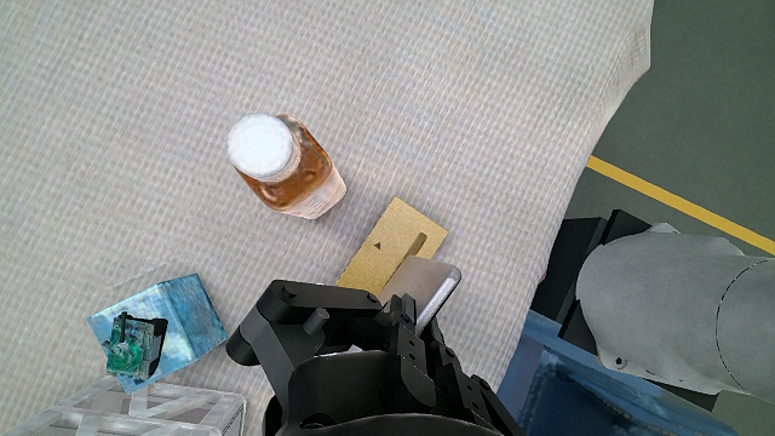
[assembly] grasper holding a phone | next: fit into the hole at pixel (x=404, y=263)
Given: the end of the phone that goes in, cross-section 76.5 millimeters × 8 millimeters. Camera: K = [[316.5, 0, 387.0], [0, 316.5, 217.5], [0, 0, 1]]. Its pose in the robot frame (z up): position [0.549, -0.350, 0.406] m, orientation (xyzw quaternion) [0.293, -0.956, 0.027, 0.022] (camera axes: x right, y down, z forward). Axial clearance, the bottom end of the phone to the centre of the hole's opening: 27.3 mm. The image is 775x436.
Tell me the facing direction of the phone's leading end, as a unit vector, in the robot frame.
[0.00, 0.05, -1.00]
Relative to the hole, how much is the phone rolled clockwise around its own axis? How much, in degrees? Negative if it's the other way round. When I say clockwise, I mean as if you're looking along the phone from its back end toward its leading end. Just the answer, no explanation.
4
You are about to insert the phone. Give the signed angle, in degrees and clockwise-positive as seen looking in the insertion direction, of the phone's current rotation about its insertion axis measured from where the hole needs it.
+4°
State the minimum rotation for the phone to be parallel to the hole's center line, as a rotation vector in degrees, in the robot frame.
[-3, 0, 0]
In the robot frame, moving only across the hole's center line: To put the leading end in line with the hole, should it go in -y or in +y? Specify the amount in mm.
-y, 27.2 mm
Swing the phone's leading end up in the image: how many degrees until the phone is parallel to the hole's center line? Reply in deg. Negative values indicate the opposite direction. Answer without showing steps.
3
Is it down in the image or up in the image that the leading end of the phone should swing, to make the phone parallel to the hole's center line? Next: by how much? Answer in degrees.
Up, 3 degrees
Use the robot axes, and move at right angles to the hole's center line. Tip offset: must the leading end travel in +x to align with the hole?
No
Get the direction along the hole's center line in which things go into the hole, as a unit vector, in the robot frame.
[0.00, 0.00, -1.00]
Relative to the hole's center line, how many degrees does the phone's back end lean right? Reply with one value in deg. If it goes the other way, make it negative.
1
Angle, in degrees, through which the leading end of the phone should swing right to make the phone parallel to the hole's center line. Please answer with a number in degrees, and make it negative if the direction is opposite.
1
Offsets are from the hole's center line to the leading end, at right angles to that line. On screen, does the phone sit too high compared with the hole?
No
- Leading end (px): (389, 286)
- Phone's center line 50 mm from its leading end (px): (394, 293)
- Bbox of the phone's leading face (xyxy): [365, 257, 412, 316]
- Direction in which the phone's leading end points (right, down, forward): [-0.08, 0.08, 0.99]
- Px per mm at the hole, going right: 0.9
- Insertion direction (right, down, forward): [-0.06, 0.04, 1.00]
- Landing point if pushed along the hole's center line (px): (387, 281)
